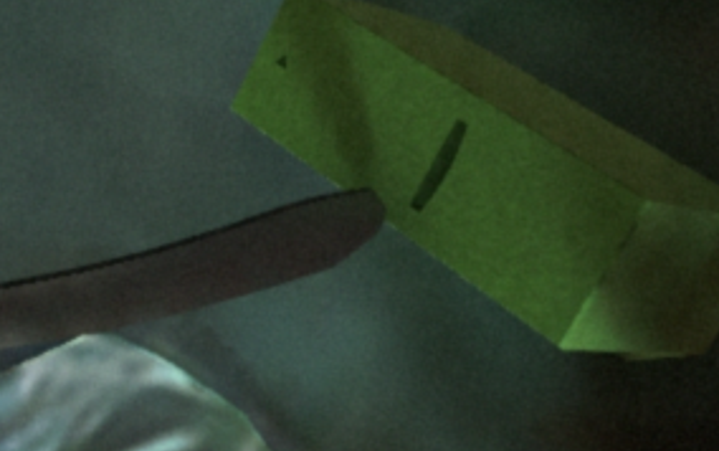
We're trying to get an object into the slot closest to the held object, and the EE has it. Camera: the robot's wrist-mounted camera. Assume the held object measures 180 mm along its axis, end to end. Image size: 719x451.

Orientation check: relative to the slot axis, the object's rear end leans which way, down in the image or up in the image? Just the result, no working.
down
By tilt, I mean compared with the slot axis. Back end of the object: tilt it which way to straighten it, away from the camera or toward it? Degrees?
Away from the camera, 11°
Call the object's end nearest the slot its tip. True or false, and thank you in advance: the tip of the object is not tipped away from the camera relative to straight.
False
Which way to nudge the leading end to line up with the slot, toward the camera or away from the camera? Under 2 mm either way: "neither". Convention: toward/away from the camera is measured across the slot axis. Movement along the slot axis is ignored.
toward
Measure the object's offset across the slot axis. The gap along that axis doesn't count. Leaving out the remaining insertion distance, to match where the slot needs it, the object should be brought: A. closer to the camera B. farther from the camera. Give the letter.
A
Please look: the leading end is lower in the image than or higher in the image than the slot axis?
lower
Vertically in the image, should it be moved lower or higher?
Higher
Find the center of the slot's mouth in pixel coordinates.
(440, 167)
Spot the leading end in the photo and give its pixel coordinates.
(377, 223)
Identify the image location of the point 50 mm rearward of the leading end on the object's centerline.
(216, 257)
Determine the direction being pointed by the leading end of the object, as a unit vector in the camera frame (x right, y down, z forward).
[0.61, -0.05, 0.79]
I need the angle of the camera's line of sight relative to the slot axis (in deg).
33 degrees
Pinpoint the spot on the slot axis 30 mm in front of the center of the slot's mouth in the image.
(325, 147)
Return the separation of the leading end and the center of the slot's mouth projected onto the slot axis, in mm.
3.3 mm
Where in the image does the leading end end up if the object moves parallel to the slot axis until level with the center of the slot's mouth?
(389, 224)
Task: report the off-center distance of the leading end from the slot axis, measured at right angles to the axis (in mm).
12.8 mm
